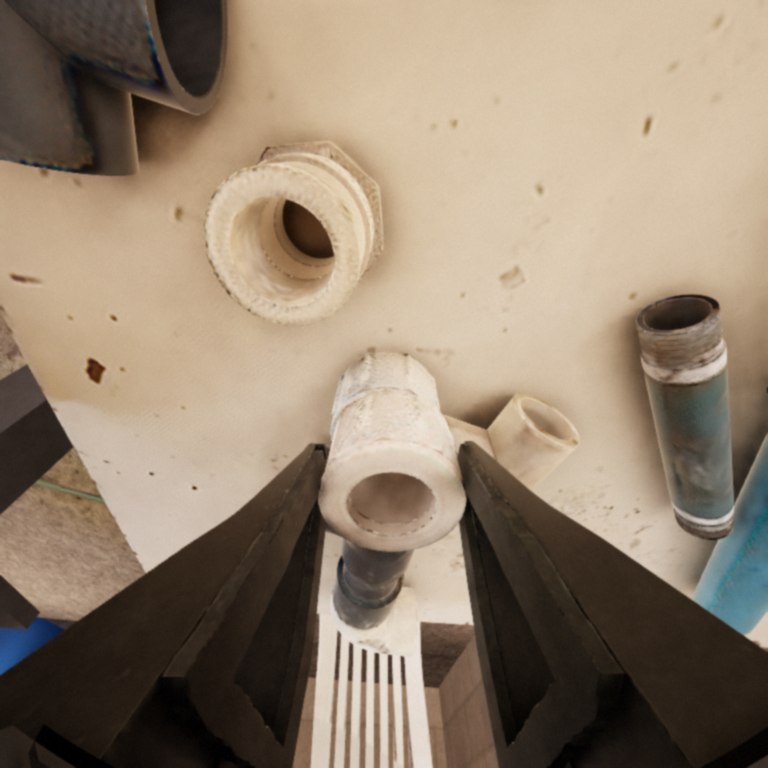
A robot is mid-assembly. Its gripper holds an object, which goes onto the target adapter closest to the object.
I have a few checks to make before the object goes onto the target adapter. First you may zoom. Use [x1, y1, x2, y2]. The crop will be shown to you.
[310, 320, 550, 560]
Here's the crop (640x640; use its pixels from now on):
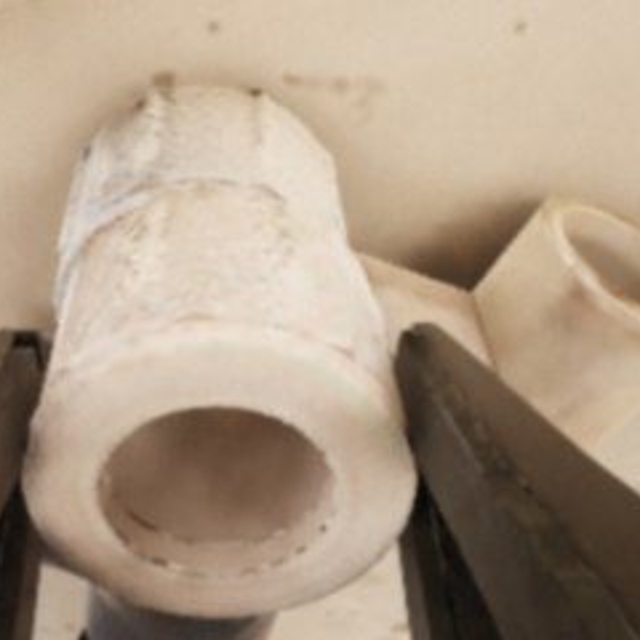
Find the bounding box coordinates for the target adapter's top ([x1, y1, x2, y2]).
[53, 197, 350, 416]
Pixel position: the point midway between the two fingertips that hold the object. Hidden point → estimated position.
[217, 373]
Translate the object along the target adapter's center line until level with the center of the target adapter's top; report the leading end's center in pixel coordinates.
[218, 304]
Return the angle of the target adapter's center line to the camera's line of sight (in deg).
44 degrees
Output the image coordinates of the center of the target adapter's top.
[201, 317]
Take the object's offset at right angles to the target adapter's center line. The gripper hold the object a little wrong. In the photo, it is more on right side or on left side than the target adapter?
Right side
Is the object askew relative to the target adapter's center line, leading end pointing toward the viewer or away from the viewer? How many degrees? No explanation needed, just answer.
away, 6 degrees
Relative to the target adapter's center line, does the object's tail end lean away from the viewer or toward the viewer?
toward
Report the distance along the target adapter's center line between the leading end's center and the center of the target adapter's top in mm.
3.0 mm
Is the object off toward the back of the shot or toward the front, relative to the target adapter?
Toward the front
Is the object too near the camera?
Yes
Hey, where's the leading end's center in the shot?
[218, 321]
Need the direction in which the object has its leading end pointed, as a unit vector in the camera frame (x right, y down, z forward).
[0.02, -0.48, 0.88]
